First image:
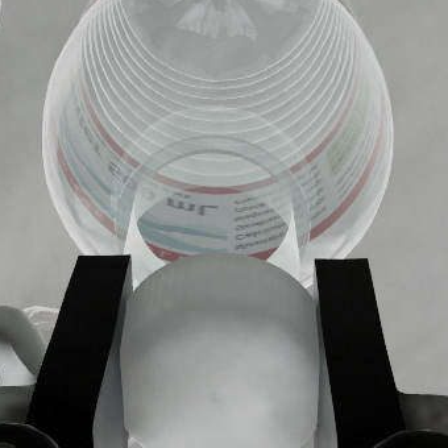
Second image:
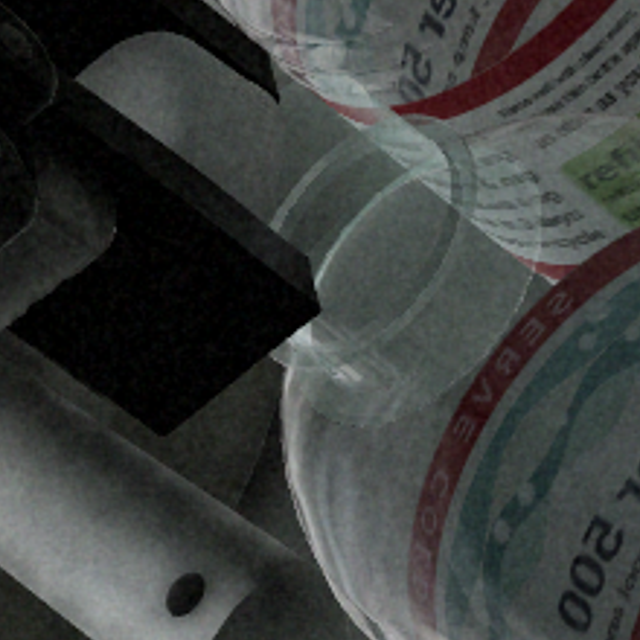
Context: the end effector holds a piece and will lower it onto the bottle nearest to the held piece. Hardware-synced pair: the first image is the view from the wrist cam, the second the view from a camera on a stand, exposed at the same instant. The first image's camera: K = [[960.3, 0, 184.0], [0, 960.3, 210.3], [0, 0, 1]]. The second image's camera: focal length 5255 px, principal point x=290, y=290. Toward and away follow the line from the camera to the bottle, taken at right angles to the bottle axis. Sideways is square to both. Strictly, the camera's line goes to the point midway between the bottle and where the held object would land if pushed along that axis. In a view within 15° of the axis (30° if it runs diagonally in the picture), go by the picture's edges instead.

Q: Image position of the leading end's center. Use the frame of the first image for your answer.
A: x=221, y=342
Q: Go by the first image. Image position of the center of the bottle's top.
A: x=212, y=230
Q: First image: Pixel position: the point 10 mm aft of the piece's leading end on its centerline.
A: x=219, y=389
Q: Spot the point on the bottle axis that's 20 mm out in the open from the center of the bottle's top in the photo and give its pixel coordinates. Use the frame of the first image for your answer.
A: x=210, y=300
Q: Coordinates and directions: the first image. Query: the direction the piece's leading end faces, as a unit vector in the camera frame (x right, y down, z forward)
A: [0.05, -0.46, 0.88]
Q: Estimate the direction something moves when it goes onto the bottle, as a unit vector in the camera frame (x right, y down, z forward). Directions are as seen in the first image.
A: [0.04, -0.43, 0.90]
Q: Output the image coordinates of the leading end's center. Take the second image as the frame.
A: x=180, y=207
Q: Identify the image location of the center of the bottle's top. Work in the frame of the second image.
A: x=355, y=237
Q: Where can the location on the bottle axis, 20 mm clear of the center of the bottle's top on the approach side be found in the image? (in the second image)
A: x=219, y=131
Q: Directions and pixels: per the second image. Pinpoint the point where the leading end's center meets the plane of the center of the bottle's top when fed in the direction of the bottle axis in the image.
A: x=294, y=294
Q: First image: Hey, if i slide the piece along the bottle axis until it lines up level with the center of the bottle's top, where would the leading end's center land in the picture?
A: x=221, y=280
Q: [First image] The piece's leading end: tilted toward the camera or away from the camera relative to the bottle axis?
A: toward
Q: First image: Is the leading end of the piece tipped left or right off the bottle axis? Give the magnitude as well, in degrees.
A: right, 0.9 degrees
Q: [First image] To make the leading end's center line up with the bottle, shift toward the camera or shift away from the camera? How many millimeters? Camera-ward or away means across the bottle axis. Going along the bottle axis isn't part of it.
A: toward, 8.2 mm
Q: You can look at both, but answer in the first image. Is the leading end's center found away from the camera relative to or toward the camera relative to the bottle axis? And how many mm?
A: away, 8.2 mm
